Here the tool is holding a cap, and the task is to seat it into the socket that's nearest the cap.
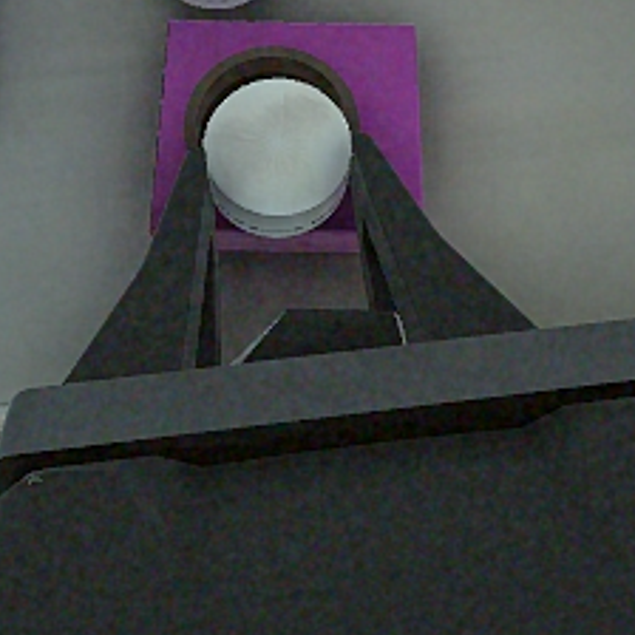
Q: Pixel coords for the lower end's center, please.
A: [277, 167]

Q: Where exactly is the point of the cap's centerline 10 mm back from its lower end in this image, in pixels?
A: [278, 148]

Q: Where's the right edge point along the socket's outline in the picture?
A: [346, 120]

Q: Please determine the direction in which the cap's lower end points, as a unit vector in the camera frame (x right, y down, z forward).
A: [-0.06, 0.42, 0.91]

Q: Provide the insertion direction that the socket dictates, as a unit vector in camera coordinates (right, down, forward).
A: [-0.03, 0.42, 0.91]

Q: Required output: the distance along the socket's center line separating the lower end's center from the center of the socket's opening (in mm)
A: 5

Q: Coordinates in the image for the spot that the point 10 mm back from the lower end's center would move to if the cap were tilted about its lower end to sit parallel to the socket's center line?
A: [276, 148]

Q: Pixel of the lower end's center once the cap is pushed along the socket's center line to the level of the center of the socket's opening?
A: [277, 176]

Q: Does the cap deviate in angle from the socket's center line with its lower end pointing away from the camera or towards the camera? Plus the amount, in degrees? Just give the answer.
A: 0°

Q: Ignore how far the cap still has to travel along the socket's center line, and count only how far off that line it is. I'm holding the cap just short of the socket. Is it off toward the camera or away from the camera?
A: It's off toward the camera.

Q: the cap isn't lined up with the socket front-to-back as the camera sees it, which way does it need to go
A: back, away from the camera

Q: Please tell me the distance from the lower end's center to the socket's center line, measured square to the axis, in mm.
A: 11
